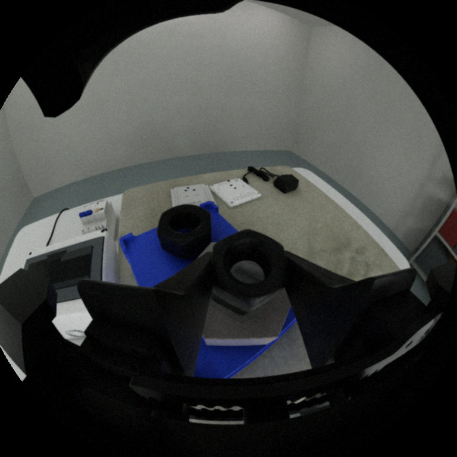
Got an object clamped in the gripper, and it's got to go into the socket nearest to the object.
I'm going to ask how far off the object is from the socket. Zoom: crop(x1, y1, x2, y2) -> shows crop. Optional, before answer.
crop(180, 240, 300, 360)
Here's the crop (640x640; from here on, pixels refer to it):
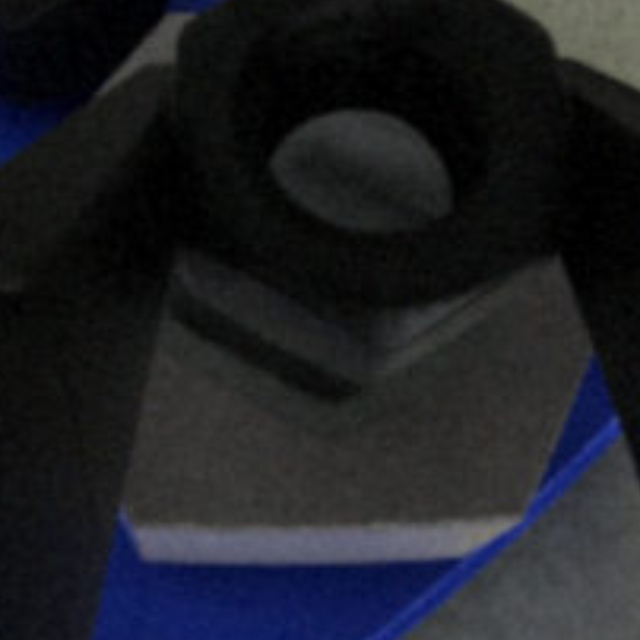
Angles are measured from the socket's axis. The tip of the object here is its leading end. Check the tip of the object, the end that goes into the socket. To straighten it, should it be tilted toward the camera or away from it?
Toward the camera
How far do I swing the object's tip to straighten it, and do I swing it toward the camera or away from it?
11°, toward the camera
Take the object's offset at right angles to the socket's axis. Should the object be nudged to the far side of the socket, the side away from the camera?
Yes
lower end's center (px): x=354, y=205
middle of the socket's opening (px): x=323, y=239
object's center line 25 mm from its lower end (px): x=376, y=124
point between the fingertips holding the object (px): x=342, y=104
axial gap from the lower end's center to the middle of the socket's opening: 18.9 mm
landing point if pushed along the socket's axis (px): x=333, y=269
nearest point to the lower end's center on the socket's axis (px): x=341, y=172
